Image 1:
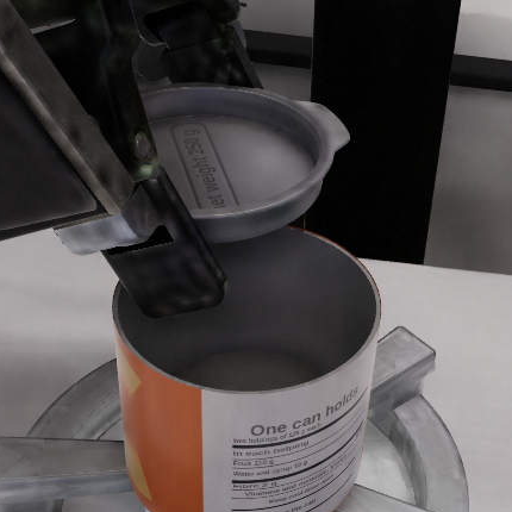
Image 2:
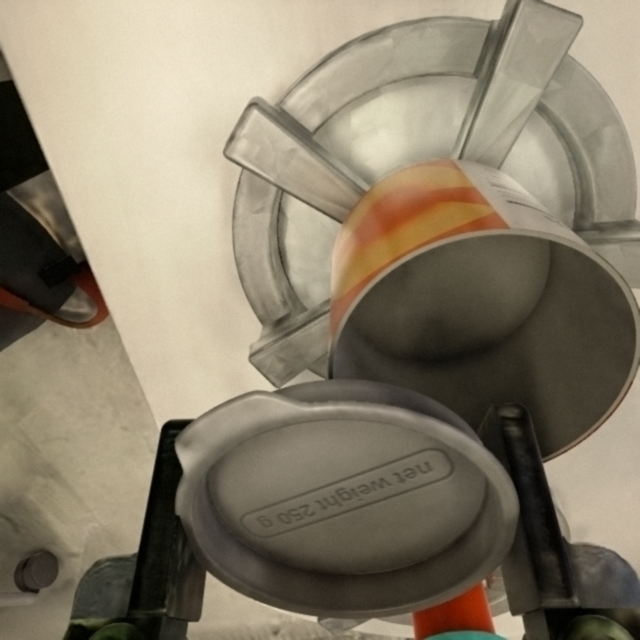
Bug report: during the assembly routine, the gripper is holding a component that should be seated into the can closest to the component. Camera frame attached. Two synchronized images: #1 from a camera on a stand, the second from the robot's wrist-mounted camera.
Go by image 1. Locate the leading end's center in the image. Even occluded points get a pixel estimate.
(205, 174)
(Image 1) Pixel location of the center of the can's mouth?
(250, 299)
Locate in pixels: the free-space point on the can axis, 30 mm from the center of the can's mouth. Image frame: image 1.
(252, 199)
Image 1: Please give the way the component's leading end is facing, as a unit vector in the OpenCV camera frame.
[-0.10, 0.79, 0.60]
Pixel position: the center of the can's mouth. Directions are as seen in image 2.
(479, 372)
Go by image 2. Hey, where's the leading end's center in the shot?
(344, 490)
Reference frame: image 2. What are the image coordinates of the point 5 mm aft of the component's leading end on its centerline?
(344, 511)
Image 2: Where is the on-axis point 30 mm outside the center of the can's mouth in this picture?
(525, 486)
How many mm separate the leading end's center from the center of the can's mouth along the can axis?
14.4 mm
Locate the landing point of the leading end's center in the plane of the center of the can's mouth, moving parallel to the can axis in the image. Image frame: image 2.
(344, 441)
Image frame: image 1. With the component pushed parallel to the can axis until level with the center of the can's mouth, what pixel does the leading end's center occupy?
(206, 219)
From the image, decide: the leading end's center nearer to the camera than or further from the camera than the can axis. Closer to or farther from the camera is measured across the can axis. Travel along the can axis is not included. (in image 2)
Further
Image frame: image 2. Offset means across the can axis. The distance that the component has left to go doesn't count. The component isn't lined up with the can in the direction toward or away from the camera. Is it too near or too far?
Too far
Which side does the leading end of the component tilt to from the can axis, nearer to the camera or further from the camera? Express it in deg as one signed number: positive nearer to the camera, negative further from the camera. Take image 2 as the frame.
2
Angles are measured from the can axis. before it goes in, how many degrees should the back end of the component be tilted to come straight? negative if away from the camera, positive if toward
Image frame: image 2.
+2°
